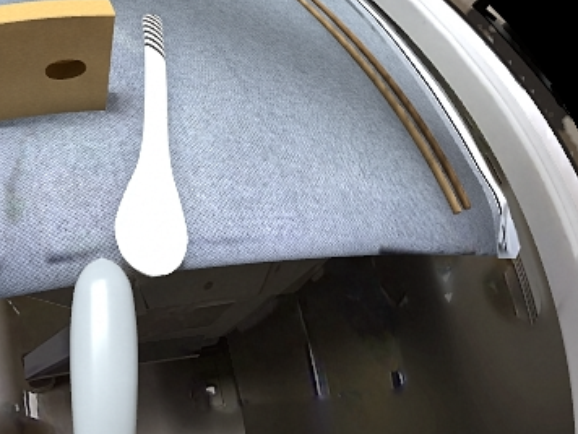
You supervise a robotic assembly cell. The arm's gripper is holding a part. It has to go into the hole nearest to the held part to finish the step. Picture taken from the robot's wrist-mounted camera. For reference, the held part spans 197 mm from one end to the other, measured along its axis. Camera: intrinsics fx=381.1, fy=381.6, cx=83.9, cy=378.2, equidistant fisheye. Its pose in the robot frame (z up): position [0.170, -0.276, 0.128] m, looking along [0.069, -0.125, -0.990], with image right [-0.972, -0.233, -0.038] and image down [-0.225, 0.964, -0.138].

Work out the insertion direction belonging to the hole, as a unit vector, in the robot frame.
[0.35, -0.94, 0.00]
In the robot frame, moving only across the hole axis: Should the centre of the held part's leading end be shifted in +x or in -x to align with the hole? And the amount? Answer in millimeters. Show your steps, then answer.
Move right ≈ -1.0 mm, along [-0.93, -0.35, 0.07]
Move away from the camera ≈ 9.0 mm, along [-0.06, -0.02, -1.00]
x: -1.0 × -0.93 + 9.0 × -0.06 = 0.4 mm
Answer: +x, 0.4 mm
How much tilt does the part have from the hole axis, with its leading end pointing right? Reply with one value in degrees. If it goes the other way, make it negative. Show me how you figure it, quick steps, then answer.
Leading end at (102, 258)
30 mm back along its center line: (104, 372)
If it were straight, that would be at (119, 369)
The difference has a component of 15.8 px left
At about 3.99 px/mm, that's 15.8 / 3.99 = 4.0 mm
Its tail end leans asin(4.0 / 30) = 8° that way, so its leading end points right
Answer: 8
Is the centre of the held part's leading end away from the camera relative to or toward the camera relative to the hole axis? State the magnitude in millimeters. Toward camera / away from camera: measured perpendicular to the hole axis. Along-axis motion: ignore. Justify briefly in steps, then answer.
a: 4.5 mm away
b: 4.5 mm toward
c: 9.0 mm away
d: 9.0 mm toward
Leading end at (102, 258), hole at (65, 69)
Gap along the axis ≈ 96.9 mm
Pushed straight in, it lands at (64, 52)
Its miss has a component of 16.7 px toward the camera
Scale that way ≈ 1.85 px/mm
Offset = 16.7 / 1.85 = 9.0 mm
Answer: d
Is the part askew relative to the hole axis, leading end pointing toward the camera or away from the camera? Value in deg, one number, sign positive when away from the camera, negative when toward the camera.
-11
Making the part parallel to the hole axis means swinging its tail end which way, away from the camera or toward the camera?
toward
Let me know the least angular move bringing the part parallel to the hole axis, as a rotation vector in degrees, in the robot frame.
[10, 4, 7]
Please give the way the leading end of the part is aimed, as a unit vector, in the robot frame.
[0.23, -0.95, 0.19]
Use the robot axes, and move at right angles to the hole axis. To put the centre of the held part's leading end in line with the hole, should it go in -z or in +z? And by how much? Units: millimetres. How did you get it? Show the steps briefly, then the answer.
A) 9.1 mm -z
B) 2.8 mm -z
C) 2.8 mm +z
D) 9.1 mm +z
Move right ≈ -1.0 mm, along [-0.93, -0.35, 0.07]
Move away from the camera ≈ 9.0 mm, along [-0.06, -0.02, -1.00]
z: -1.0 × 0.07 + 9.0 × -1.0 = -9.1 mm
Answer: A
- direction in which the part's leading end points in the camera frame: [-0.01, -1.00, -0.05]
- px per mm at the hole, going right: 2.5
